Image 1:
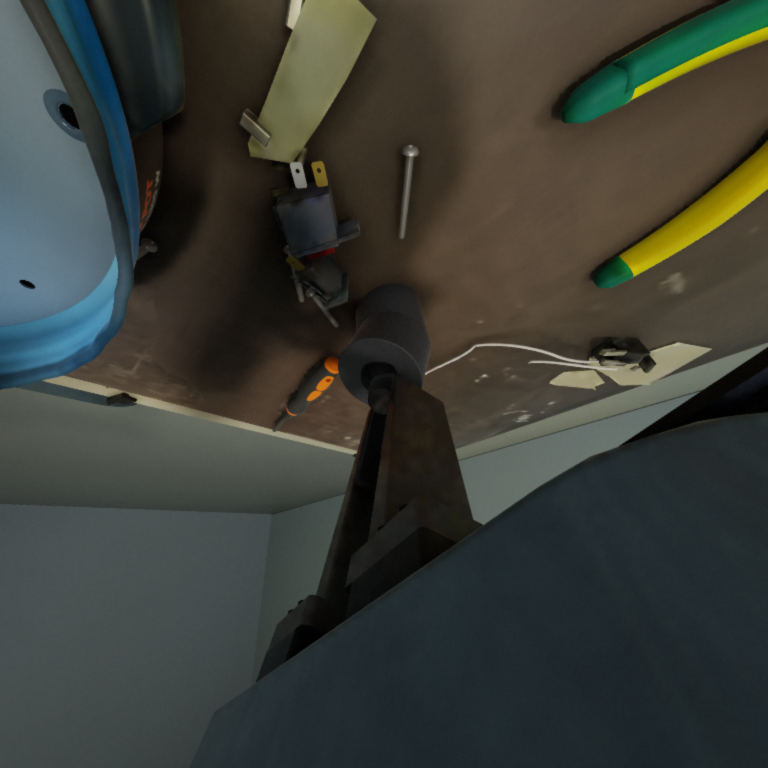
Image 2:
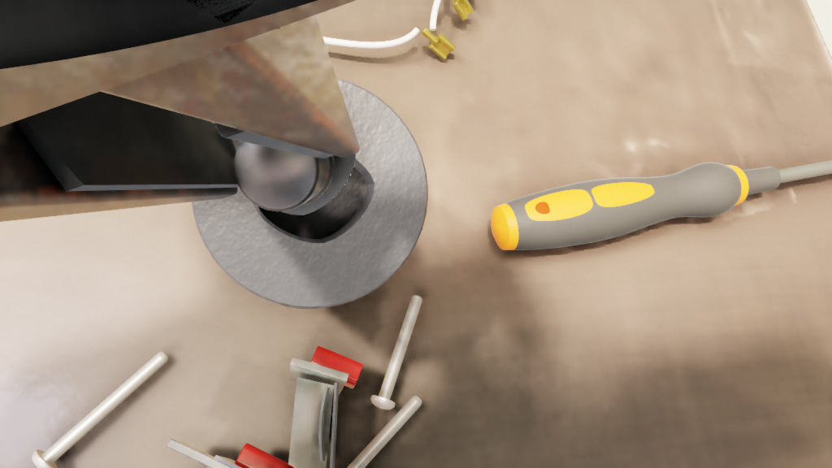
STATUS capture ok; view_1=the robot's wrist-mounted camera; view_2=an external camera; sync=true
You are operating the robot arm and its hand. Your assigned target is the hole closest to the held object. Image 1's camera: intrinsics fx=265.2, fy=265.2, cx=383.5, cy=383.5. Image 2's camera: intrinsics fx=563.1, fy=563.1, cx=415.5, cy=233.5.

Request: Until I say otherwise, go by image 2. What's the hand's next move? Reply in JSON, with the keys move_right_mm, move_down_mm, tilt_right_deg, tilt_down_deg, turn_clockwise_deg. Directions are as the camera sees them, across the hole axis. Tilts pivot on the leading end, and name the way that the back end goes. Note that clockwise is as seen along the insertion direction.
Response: {"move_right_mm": 4.2, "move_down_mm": 5.8, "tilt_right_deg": 15, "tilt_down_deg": -8, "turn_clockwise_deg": 0}
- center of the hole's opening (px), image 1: (378, 377)
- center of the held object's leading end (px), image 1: (386, 390)
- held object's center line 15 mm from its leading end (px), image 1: (382, 402)
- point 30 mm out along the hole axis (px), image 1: (361, 413)
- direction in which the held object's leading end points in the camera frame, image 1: [0.16, -0.40, 0.90]
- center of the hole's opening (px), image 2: (314, 192)
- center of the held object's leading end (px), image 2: (295, 163)
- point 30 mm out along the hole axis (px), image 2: (322, 190)
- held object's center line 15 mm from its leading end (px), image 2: (273, 169)
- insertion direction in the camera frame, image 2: [-0.22, -0.06, 0.97]
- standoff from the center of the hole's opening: 8 mm
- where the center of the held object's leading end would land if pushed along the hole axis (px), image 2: (294, 166)
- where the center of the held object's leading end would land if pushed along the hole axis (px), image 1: (390, 381)
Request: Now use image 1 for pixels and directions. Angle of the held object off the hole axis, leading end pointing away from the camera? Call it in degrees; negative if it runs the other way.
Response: 17
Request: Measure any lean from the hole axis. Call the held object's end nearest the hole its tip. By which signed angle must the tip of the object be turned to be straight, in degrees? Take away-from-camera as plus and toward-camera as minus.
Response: -17°
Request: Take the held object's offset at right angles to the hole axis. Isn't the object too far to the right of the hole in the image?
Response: Yes
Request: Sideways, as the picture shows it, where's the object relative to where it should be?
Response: Too far right
